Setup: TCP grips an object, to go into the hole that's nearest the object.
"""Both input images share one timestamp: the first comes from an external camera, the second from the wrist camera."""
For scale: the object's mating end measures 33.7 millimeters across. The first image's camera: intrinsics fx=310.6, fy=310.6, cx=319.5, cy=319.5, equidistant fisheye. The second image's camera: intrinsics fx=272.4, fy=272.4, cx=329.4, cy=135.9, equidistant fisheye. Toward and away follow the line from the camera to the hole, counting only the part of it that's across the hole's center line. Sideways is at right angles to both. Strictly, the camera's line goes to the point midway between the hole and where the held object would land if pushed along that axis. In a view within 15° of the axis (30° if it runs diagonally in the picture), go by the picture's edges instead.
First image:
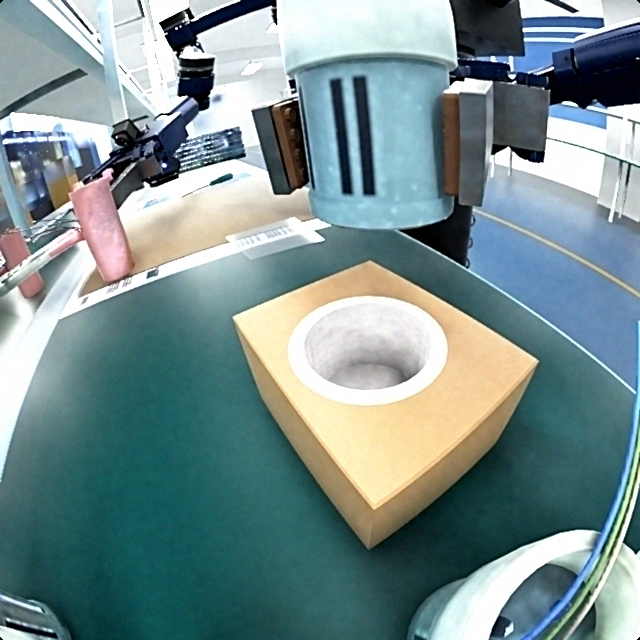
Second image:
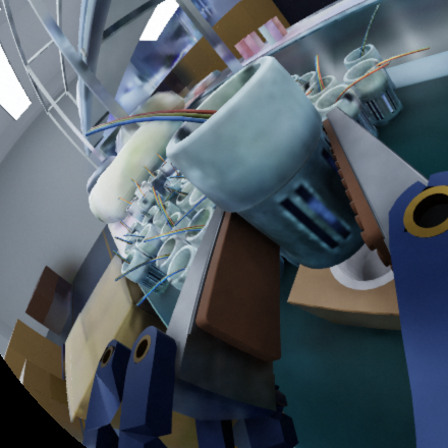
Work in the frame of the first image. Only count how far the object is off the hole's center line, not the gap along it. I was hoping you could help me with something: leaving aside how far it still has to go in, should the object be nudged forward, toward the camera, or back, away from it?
forward

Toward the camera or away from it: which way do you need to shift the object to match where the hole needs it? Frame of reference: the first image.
Toward

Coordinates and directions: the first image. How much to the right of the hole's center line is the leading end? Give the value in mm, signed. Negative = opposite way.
+4.3

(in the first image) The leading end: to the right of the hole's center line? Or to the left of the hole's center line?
right

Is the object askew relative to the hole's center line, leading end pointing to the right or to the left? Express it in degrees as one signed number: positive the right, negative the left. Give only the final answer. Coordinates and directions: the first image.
0
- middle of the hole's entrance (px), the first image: (367, 340)
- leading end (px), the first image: (381, 205)
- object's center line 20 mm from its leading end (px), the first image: (376, 122)
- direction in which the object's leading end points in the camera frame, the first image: [0.12, 0.79, 0.60]
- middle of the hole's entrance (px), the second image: (370, 243)
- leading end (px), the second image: (331, 222)
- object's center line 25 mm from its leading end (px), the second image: (283, 174)
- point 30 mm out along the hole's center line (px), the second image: (333, 207)
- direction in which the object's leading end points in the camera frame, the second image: [0.53, 0.70, 0.48]
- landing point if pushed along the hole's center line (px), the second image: (375, 262)
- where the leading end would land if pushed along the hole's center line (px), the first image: (382, 319)

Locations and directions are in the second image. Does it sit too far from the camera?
No.

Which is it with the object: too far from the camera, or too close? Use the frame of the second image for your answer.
Too close to the camera, 9.2 mm.
